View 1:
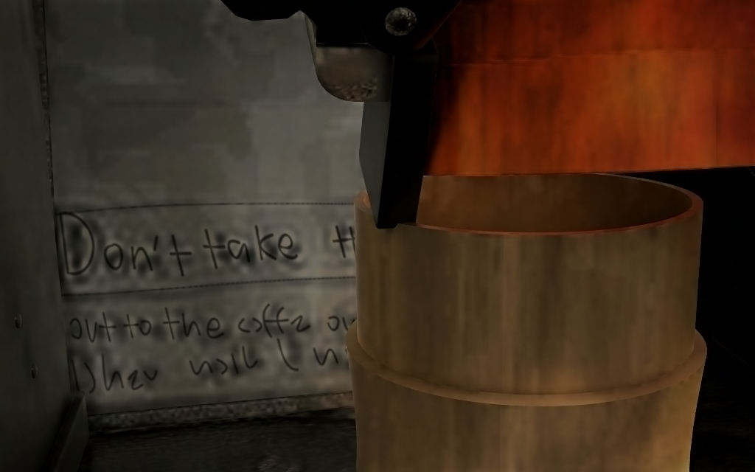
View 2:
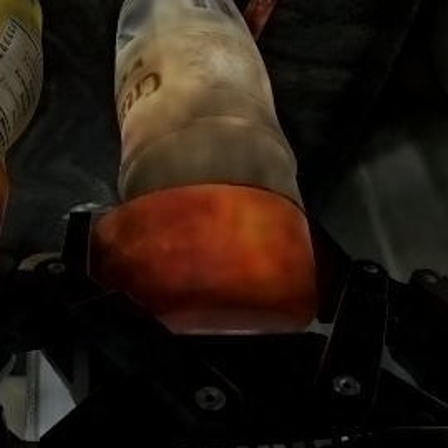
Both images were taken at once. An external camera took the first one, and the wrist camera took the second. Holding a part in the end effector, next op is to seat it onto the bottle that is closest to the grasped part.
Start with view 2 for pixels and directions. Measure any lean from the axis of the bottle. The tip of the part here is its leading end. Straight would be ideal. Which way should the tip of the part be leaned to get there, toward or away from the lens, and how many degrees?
Away from the lens, 7°
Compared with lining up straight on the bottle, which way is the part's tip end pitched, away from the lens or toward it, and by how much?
Toward the lens, 7°
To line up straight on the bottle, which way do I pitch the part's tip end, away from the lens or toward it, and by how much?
Away from the lens, 7°
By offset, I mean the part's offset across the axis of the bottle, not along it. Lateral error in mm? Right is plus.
-6.8 mm
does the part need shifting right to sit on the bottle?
yes
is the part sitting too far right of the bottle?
no
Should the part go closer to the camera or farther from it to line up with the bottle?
Farther
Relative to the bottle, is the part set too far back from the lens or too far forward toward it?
Too far forward toward the lens, 13.3 mm.
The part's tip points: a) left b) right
b
